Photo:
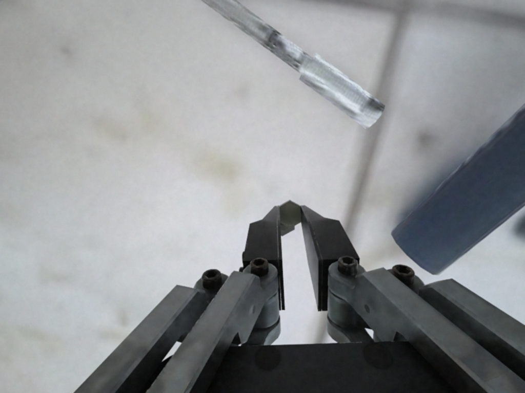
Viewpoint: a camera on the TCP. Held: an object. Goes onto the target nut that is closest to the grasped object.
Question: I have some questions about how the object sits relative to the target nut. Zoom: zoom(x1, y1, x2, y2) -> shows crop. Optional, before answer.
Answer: zoom(230, 160, 330, 260)
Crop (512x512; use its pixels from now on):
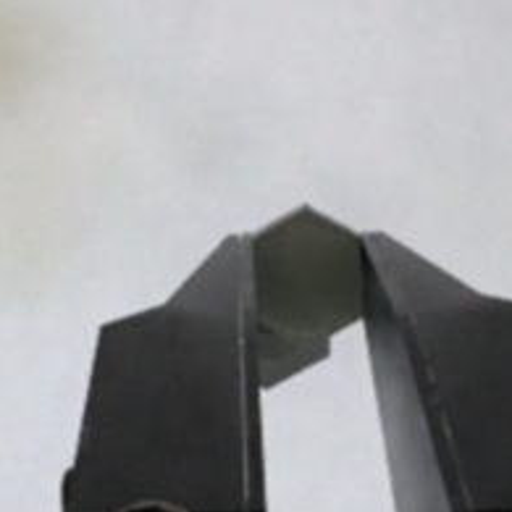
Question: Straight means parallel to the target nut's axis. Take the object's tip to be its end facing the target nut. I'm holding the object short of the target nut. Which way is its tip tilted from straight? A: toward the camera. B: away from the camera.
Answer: B
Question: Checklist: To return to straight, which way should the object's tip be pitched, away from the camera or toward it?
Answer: The tip should be pitched 7° toward the camera.
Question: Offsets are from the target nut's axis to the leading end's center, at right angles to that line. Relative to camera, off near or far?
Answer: Near
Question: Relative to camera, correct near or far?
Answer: Far
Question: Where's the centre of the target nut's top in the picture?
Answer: [267, 325]
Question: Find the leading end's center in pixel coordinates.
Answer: [304, 271]
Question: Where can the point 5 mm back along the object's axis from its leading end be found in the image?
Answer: [307, 281]
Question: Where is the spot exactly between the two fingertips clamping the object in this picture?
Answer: [304, 253]
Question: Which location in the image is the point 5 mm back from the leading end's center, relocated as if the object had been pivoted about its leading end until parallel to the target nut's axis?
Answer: [308, 287]
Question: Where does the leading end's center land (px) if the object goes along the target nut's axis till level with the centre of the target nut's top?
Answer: [302, 262]
